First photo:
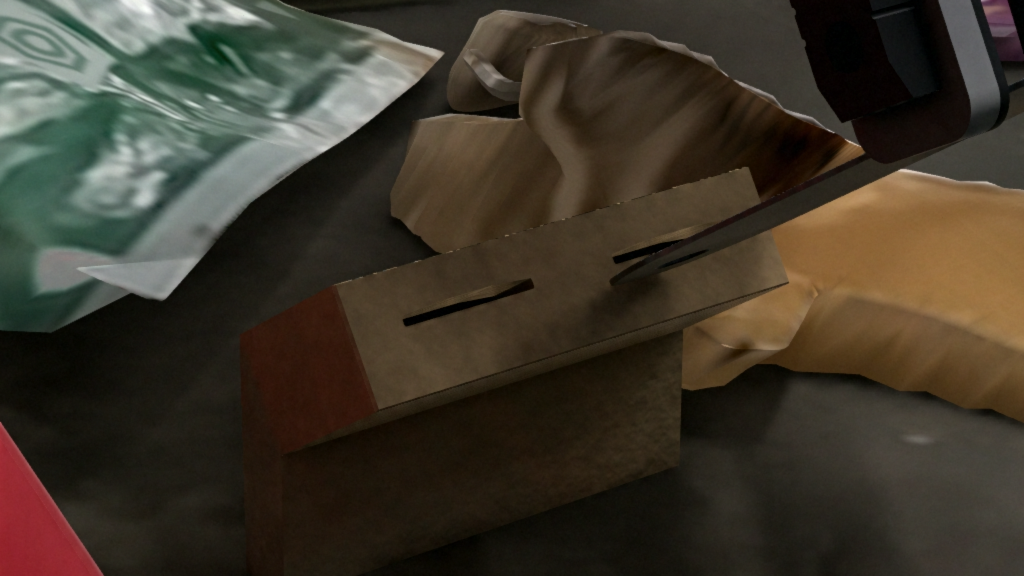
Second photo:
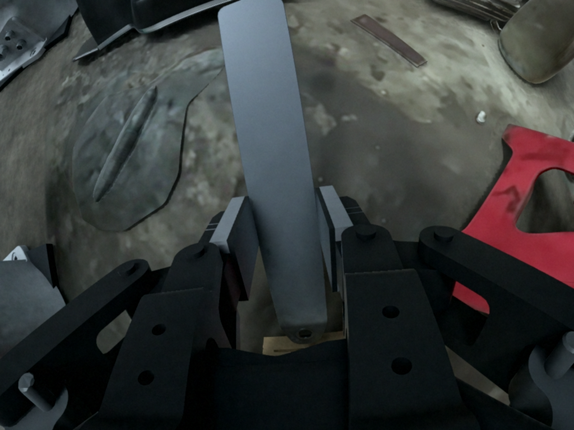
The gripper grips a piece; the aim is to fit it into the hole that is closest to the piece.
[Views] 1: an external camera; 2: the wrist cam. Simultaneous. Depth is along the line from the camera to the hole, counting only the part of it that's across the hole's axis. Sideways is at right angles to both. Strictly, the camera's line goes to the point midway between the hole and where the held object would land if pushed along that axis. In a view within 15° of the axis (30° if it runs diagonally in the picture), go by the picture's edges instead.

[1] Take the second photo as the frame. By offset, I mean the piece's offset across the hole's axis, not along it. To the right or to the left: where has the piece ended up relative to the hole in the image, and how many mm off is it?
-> To the right, 8.7 mm

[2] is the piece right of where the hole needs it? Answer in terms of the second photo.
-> yes

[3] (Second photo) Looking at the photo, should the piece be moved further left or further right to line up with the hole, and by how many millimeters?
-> Further left, 8.7 mm

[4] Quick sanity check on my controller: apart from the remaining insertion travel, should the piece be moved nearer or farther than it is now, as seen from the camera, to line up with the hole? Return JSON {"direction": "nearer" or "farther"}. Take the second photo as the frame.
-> {"direction": "nearer"}

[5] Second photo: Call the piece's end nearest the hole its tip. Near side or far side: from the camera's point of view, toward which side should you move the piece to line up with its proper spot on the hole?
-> Near side

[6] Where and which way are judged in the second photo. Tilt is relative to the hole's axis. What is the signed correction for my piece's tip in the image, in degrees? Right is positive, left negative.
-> -3°

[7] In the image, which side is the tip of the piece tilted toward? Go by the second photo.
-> Right

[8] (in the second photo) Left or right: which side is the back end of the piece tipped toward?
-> Left
